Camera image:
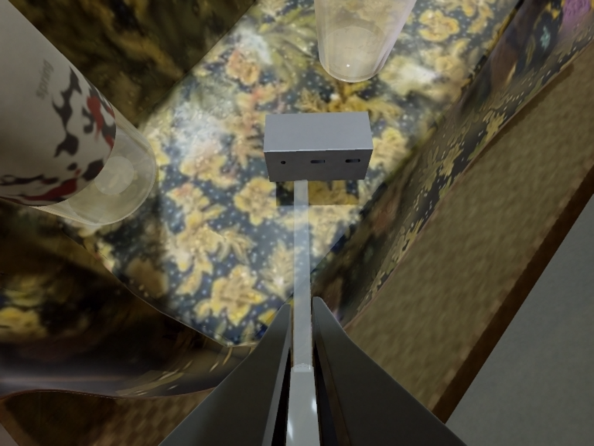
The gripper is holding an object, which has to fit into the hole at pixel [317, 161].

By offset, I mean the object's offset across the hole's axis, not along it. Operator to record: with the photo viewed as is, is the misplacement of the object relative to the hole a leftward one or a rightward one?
Leftward

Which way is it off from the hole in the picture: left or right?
Left

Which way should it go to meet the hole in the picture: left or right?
Right

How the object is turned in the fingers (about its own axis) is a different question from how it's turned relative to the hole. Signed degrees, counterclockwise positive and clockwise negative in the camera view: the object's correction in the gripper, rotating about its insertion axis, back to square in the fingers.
-10°

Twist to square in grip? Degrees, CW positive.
+10°
